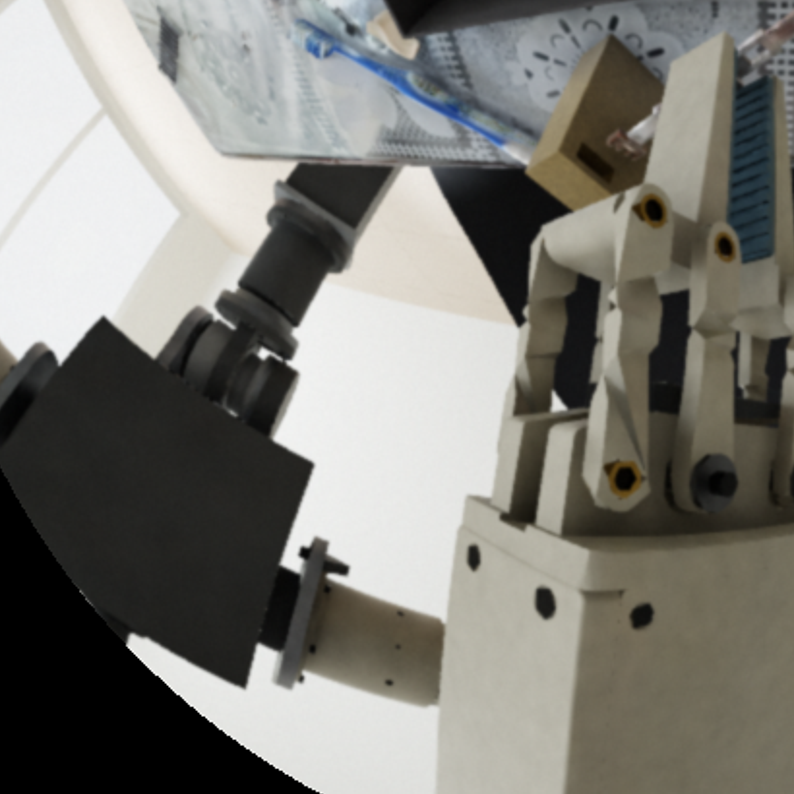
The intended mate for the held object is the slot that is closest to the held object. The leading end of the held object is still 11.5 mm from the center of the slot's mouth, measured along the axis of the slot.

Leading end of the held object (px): [620, 149]
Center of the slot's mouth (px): [596, 163]
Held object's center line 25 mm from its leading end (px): [675, 110]
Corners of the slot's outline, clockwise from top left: [582, 141], [615, 169], [610, 185], [575, 156]

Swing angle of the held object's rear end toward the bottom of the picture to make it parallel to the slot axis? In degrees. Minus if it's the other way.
5

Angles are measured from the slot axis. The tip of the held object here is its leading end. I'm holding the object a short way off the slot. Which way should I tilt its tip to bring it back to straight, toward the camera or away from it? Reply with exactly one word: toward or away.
away

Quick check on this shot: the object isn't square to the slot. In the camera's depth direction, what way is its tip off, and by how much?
Toward the camera, 3°

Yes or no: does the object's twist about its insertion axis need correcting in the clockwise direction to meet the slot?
Yes

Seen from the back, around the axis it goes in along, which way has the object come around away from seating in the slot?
Counterclockwise
